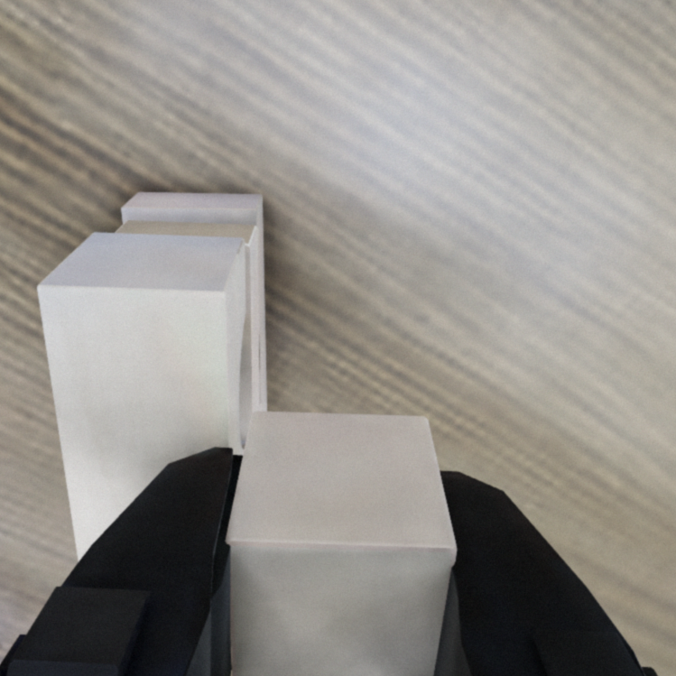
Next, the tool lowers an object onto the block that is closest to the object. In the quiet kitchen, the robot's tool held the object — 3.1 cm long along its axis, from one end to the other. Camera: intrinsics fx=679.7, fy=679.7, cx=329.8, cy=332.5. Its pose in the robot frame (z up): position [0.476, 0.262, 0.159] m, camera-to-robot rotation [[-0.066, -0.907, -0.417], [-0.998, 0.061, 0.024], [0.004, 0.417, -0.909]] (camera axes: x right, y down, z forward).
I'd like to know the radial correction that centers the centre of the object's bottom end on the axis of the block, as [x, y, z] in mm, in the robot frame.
[5.7, 33.3, 0.0]

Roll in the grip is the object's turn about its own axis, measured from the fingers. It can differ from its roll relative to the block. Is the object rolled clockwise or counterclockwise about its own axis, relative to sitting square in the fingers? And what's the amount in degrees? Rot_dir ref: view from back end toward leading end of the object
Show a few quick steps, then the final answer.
Across its leading end, its midline runs from [253, 480] to [420, 485]
Square in the fingers, that would run from [253, 478] to [420, 487]
So it's rolled about 1° counterclockwise
So: Counterclockwise, 1°

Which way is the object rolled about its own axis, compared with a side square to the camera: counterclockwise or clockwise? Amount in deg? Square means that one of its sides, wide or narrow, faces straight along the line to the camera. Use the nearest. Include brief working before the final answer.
Across its leading end, its midline runs from [253, 480] to [420, 485]
Square to the camera, that would run from [253, 483] to [420, 482]
So it's rolled about 2° clockwise
So: Clockwise, 2°

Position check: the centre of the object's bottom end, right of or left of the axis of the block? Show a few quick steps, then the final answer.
Leading end at [336, 482], block at [145, 452]
Gap along the axis ≈ 4.1 mm
Pushed straight on, it lands at [336, 468]
Its miss has a component of 190.8 px right
Scale that way ≈ 5.69 px/mm
Offset = 190.8 / 5.69 = 33.5 mm
So: Right

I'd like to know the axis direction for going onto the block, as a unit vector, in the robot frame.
[0.00, 0.00, -1.00]

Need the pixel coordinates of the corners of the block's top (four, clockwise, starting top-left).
[34, 284], [226, 291], [233, 587], [79, 583]

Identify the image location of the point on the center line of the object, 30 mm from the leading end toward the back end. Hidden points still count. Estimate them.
[337, 625]

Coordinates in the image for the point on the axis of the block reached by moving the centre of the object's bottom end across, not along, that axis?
[139, 466]

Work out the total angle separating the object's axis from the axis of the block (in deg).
1°
